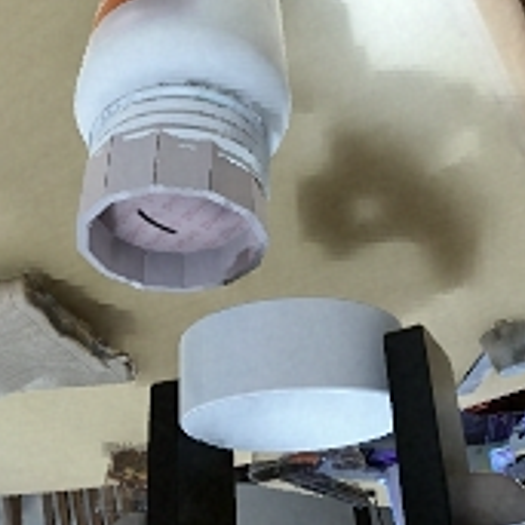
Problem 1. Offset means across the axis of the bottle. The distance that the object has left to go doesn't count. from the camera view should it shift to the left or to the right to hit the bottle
to the left

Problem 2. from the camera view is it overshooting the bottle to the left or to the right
to the right

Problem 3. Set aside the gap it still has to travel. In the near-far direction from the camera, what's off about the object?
It's too far from the camera.

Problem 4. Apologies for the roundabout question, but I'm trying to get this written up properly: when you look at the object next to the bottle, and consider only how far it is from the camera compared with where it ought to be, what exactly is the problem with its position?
It's too far from the camera
